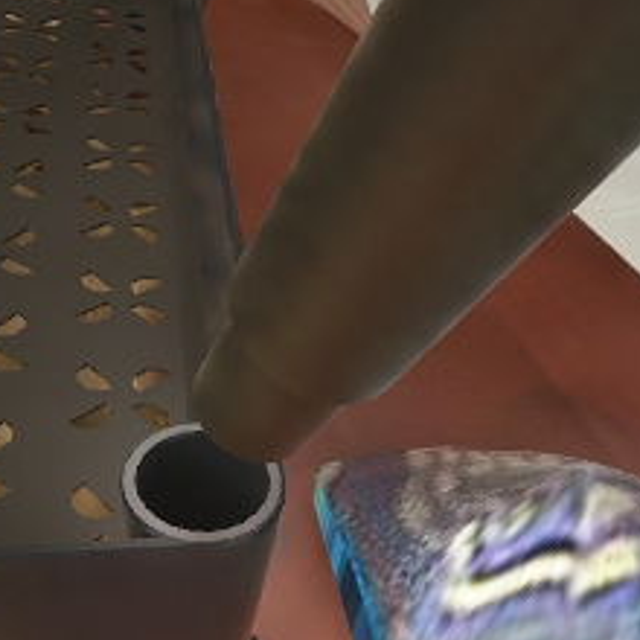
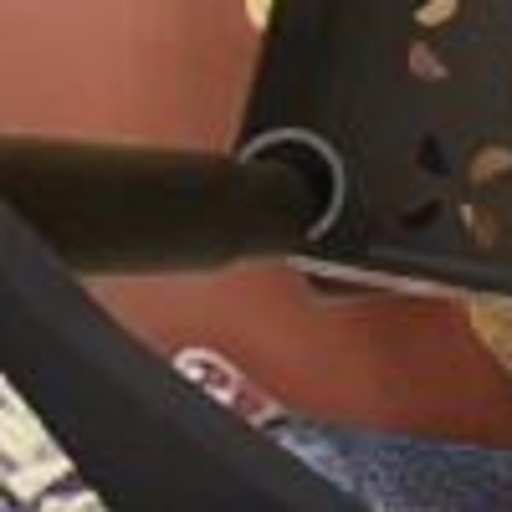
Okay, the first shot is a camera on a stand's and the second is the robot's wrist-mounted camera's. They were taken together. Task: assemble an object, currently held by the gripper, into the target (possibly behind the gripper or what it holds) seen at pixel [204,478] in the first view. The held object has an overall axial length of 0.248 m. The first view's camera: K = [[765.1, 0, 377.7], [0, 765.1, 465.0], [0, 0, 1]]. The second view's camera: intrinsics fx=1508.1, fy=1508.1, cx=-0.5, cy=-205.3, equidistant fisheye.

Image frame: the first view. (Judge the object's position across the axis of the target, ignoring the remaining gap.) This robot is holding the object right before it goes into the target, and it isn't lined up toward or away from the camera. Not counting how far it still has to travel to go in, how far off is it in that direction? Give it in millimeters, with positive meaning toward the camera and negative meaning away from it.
-2.5 mm
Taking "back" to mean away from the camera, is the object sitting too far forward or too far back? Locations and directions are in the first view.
too far back
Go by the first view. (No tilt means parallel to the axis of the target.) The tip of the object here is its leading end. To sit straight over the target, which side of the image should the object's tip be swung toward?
Right
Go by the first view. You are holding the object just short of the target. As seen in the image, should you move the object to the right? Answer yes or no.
No
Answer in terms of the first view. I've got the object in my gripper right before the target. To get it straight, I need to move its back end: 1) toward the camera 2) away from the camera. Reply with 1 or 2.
2
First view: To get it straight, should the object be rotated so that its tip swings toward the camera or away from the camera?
Toward the camera
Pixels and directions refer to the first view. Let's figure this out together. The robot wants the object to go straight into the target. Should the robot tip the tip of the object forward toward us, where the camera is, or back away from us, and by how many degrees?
Forward toward us, 16.6 degrees.
